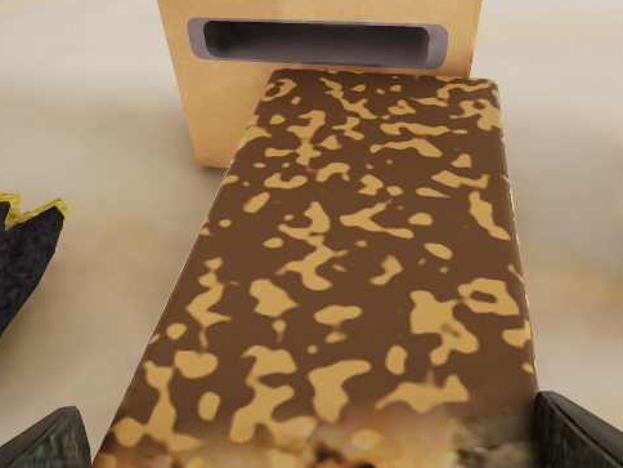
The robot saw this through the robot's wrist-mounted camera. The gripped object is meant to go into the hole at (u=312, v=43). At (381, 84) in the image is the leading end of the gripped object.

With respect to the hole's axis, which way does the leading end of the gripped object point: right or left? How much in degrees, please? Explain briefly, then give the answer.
Leading end at (381, 84)
50 mm back along its center line: (365, 174)
If it were straight, that would be at (364, 172)
The difference has a component of 2.0 px right
At about 3.49 px/mm, that's 2.0 / 3.49 = 0.6 mm
Its rear end leans asin(0.6 / 50) = 1° that way, so its leading end points left
Answer: 1° left

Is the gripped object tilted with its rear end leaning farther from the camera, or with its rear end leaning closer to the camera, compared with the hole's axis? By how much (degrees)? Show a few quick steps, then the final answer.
If it were straight, the gripped object would be seen about 29° from end-on
It's seen about 30° from end-on
Its rear end leans 30 - 29 = 1° farther from the camera, so its leading end points closer to the camera
Answer: 1° farther

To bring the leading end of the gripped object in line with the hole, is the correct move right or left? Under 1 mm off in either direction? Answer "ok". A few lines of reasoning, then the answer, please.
Leading end at (381, 84), hole at (312, 43)
Gap along the axis ≈ 4.6 mm
Pushed straight in, it lands at (382, 78)
Its miss has a component of 77.4 px right
Scale that way ≈ 2.84 px/mm
Offset = 77.4 / 2.84 = 27.3 mm
Answer: left

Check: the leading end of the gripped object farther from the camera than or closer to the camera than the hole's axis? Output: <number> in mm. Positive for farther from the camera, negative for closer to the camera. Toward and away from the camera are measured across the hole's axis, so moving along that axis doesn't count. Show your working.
Leading end at (381, 84), hole at (312, 43)
Gap along the axis ≈ 4.6 mm
Pushed straight in, it lands at (382, 78)
Its miss has a component of 12.8 px farther from the camera
Scale that way ≈ 2.64 px/mm
Offset = 12.8 / 2.64 = 4.8 mm
Answer: 4.8
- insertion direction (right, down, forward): [0.19, -0.69, 0.70]
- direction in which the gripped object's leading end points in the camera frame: [0.18, -0.70, 0.69]
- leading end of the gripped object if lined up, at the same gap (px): (310, 48)
